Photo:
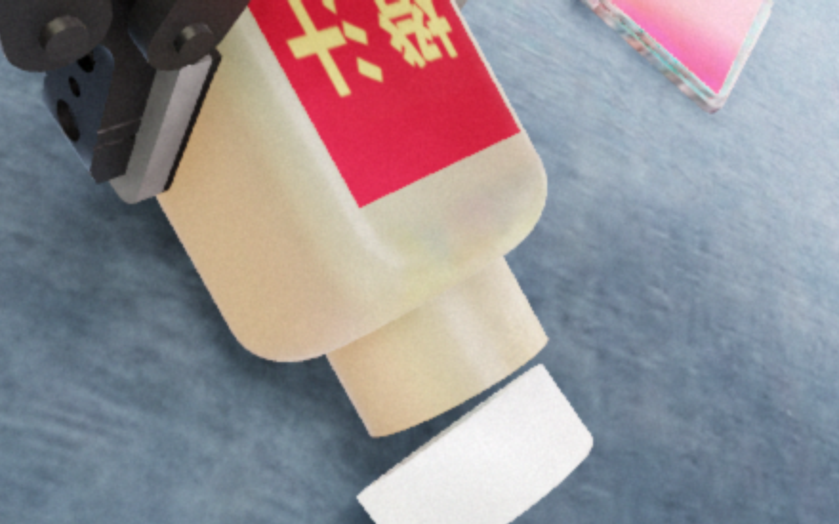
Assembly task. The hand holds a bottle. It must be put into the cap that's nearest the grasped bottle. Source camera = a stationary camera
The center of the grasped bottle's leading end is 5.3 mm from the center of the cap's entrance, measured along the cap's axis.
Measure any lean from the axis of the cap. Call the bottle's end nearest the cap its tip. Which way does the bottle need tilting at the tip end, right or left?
Right

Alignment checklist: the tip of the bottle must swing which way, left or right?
right

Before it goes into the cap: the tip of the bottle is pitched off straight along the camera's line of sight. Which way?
Away from the lens

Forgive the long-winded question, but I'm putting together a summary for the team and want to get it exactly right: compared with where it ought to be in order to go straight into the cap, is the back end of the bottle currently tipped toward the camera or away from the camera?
Toward

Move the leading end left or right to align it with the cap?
Left

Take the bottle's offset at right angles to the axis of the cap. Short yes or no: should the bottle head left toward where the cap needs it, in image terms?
Yes

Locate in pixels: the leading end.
(457, 385)

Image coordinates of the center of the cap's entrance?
(448, 429)

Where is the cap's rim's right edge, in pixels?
(531, 369)

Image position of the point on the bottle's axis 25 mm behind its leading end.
(388, 259)

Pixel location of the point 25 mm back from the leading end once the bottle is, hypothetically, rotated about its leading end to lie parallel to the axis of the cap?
(375, 270)

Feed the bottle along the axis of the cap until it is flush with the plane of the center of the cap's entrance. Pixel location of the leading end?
(476, 410)
